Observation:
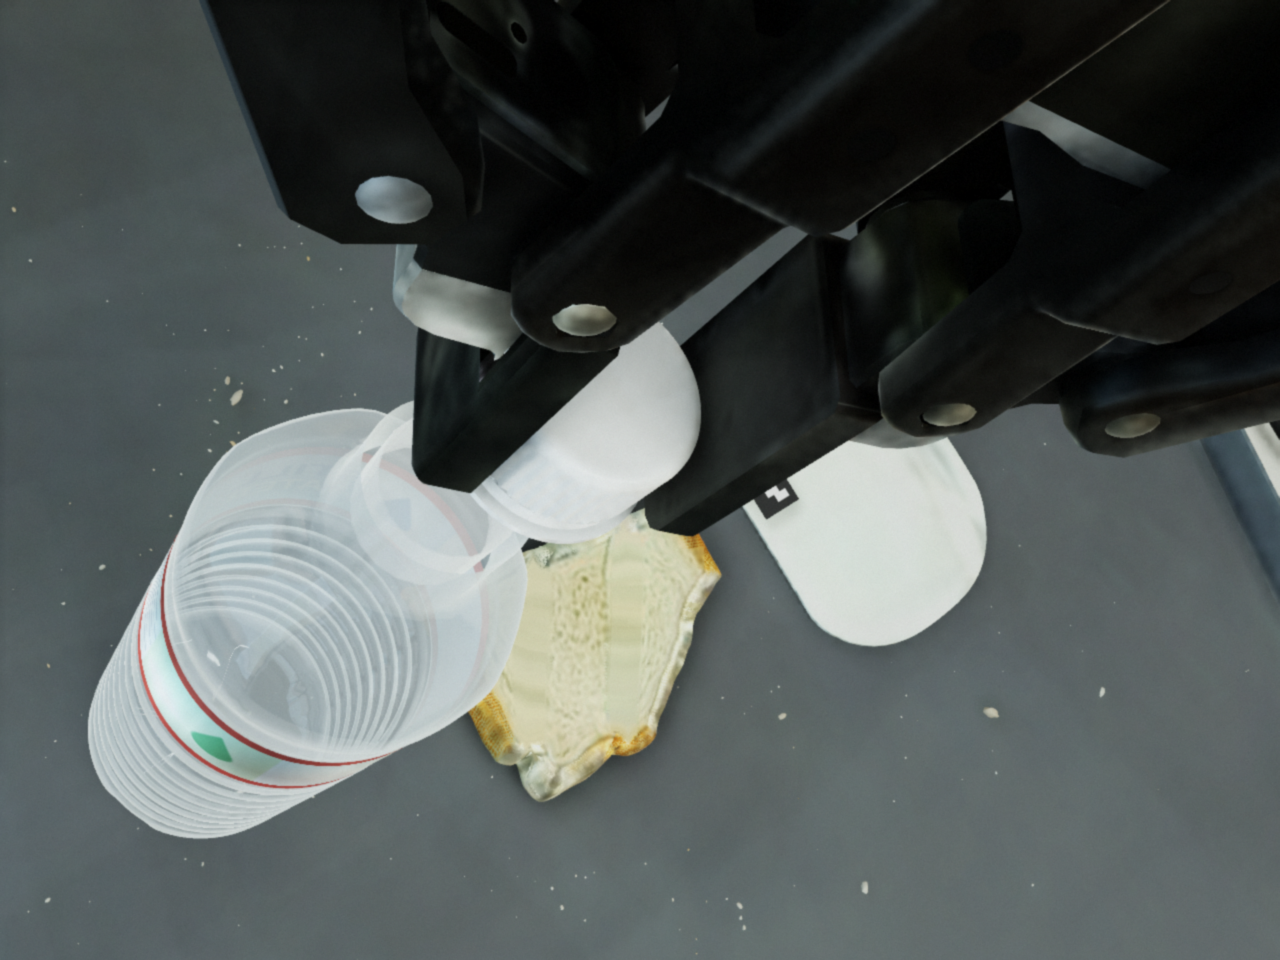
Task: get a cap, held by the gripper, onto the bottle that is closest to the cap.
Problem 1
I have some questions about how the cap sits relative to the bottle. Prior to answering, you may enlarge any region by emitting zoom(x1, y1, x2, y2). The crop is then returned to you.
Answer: zoom(370, 230, 850, 710)
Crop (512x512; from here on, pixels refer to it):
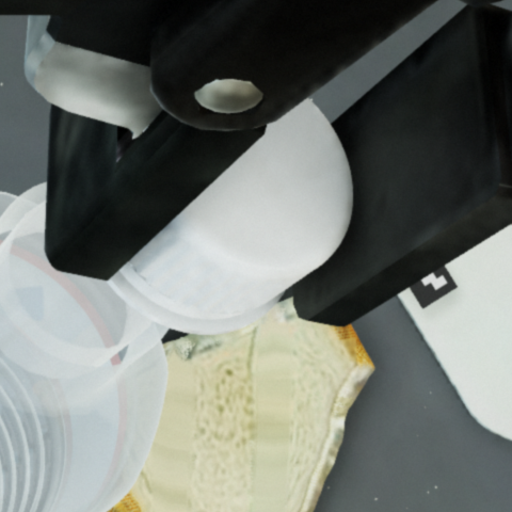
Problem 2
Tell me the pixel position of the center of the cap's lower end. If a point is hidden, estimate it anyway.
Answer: (187, 223)
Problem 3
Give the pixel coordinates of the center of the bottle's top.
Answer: (89, 270)
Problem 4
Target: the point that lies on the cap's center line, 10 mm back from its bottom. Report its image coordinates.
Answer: (228, 188)
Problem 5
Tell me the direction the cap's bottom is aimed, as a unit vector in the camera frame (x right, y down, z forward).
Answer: [-0.50, 0.36, 0.79]
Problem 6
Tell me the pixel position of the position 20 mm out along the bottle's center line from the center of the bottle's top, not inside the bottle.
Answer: (147, 212)
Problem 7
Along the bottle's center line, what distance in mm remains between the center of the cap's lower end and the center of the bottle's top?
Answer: 27.8 mm
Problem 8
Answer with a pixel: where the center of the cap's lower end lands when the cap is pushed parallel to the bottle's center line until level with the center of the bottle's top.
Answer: (100, 302)
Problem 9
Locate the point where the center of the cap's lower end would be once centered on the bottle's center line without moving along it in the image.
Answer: (174, 186)
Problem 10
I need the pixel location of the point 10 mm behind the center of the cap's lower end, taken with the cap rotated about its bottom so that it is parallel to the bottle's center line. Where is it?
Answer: (226, 188)
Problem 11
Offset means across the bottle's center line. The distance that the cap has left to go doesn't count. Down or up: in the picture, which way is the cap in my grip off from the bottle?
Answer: down
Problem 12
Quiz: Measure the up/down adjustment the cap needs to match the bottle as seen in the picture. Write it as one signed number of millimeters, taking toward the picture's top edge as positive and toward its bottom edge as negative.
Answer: +4.3 mm
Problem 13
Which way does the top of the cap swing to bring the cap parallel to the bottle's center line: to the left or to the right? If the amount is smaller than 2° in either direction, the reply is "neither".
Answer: neither
